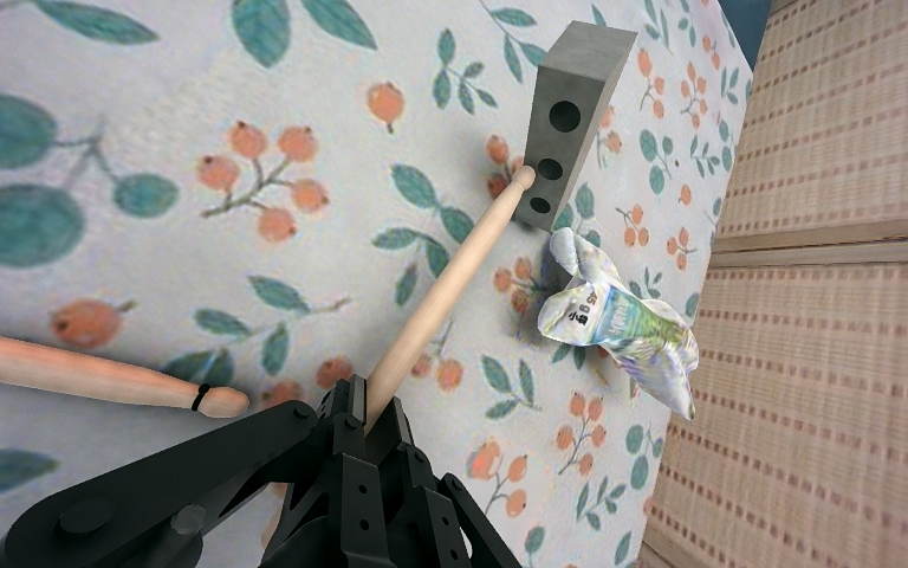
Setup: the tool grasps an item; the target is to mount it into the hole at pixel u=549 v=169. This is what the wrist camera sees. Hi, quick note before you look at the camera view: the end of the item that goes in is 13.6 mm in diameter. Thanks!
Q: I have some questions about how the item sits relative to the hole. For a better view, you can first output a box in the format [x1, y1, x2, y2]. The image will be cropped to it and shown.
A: [500, 110, 620, 230]
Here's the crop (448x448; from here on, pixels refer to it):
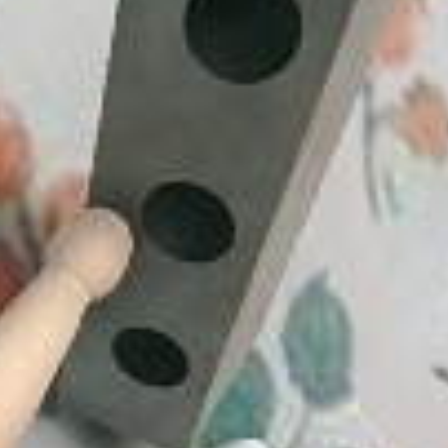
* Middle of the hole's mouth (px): (186, 223)
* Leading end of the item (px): (110, 220)
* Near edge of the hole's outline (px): (210, 191)
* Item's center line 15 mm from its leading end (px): (67, 284)
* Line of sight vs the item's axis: 50°
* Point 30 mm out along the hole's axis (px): (100, 355)
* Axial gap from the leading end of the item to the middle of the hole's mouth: 0.3 mm
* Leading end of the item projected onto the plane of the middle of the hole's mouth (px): (111, 219)

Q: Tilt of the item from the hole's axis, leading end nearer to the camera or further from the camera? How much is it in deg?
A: 2° nearer

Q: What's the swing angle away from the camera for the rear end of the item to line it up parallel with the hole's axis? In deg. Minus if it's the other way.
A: -2

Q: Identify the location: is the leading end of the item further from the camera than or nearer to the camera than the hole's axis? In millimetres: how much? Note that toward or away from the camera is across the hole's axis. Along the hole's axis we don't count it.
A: 8.2 mm further
